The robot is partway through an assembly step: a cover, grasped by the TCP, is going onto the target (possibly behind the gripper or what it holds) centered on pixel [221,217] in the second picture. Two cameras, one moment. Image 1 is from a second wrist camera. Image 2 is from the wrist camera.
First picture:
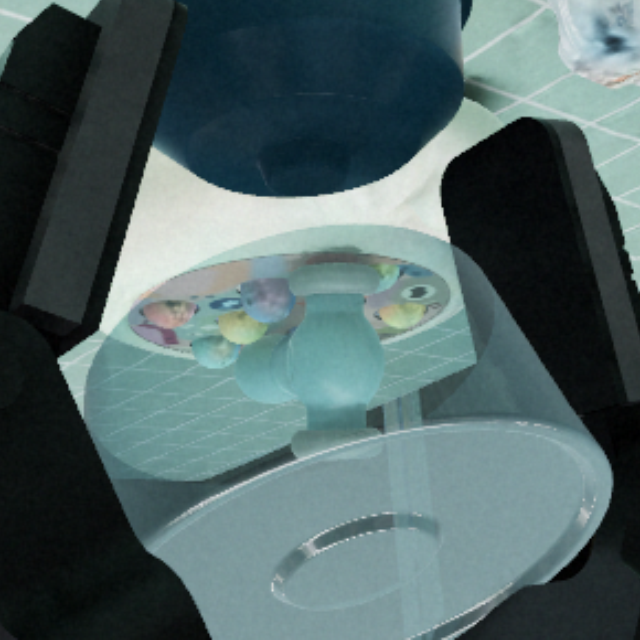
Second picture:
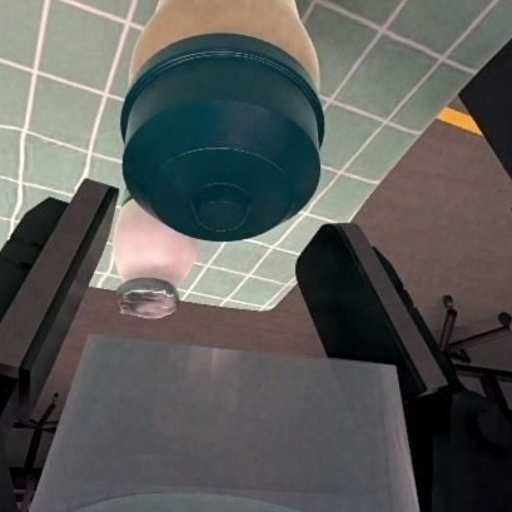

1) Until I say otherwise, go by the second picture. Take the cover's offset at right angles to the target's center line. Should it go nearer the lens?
Yes
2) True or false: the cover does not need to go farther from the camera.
True
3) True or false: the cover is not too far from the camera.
False
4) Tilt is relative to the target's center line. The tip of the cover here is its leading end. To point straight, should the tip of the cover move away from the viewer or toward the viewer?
away
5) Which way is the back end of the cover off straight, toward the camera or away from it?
Away from the camera, by 21°.
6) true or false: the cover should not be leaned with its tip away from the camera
false
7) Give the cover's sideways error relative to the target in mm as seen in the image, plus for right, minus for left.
+3.3 mm
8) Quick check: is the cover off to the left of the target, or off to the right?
It's off to the right.
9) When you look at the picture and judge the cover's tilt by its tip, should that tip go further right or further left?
The tip should go further left.
